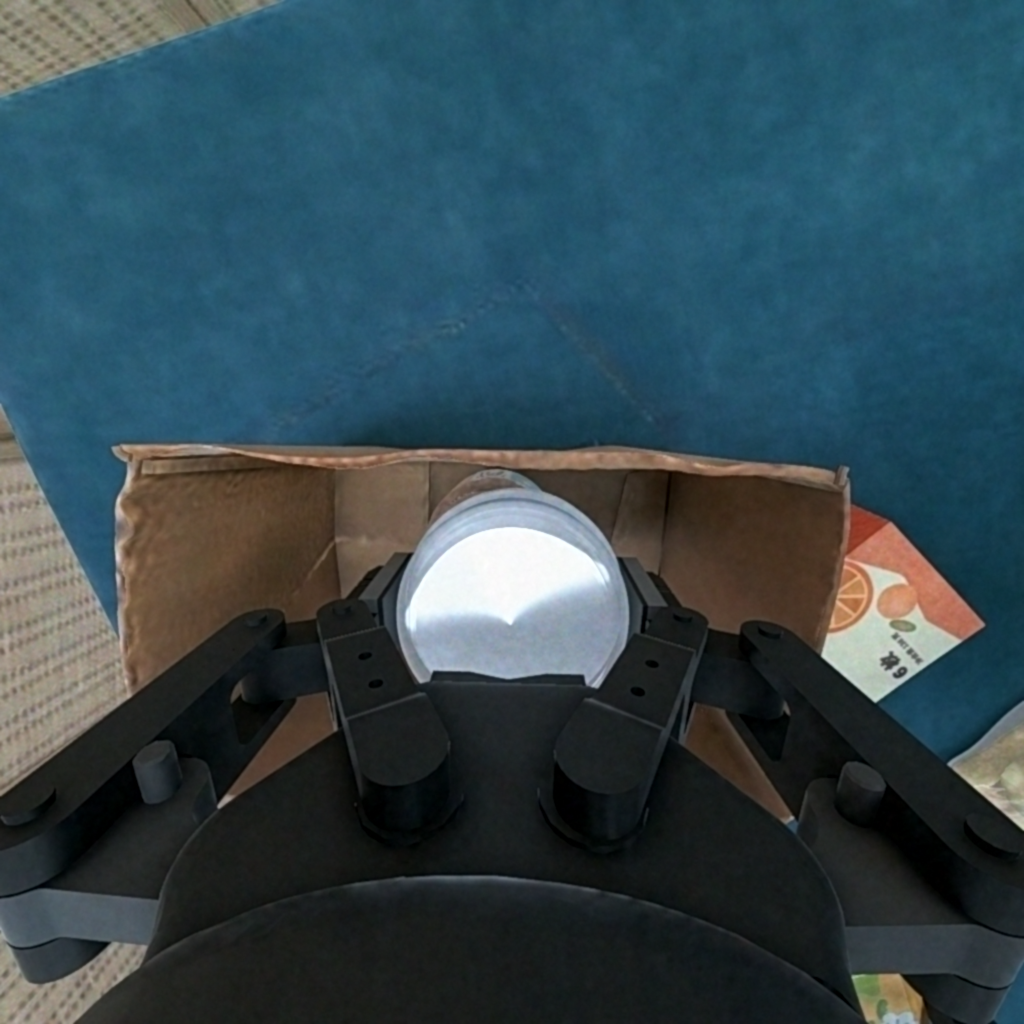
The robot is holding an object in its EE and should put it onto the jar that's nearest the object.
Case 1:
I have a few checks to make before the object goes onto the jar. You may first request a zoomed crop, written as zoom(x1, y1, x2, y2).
zoom(320, 370, 670, 720)
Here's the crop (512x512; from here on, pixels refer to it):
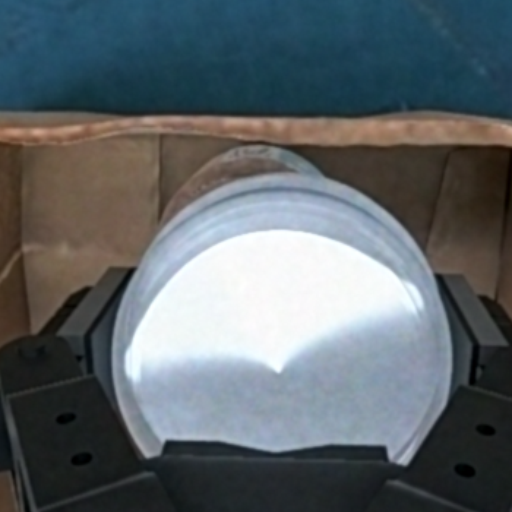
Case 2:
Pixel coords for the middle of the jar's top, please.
(247,268)
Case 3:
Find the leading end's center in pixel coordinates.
(284,318)
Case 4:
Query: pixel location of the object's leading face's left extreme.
(142,290)
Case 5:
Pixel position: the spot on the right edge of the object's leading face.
(428,345)
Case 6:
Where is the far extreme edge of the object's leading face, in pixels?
(258,455)
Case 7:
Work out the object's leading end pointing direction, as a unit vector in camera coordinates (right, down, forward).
[0.03, -0.09, 0.99]
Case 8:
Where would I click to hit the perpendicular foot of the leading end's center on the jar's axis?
(227,338)
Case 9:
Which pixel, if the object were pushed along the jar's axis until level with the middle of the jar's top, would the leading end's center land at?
(290,252)
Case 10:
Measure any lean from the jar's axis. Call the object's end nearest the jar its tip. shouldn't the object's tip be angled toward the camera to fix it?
yes
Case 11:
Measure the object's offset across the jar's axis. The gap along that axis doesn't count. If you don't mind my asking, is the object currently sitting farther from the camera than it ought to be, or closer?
closer
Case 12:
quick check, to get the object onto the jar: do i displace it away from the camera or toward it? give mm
away from the camera, 8 mm
